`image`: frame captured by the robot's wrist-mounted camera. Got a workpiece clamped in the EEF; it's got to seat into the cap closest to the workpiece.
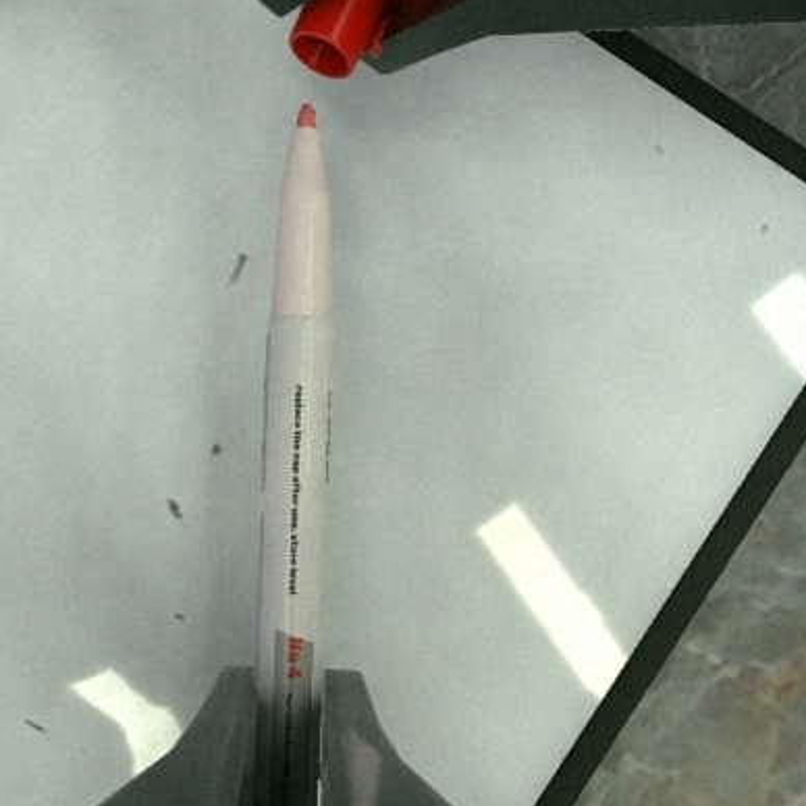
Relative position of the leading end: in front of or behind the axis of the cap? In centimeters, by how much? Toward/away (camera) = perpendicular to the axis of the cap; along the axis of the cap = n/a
Behind, 0.37 cm

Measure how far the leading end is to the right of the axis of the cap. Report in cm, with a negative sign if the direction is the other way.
0.12

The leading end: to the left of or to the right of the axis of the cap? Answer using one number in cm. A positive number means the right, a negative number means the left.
0.12

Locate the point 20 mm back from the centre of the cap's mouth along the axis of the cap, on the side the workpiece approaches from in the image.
x=264, y=177

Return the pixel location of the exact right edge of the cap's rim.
x=347, y=71

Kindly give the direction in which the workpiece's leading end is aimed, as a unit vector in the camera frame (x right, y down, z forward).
[0.03, -1.00, 0.01]

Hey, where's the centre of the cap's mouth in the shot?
x=320, y=56

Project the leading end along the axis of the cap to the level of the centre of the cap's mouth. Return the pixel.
x=322, y=71

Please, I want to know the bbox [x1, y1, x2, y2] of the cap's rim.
[293, 34, 348, 76]

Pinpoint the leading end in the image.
x=307, y=104

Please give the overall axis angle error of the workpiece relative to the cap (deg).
23°
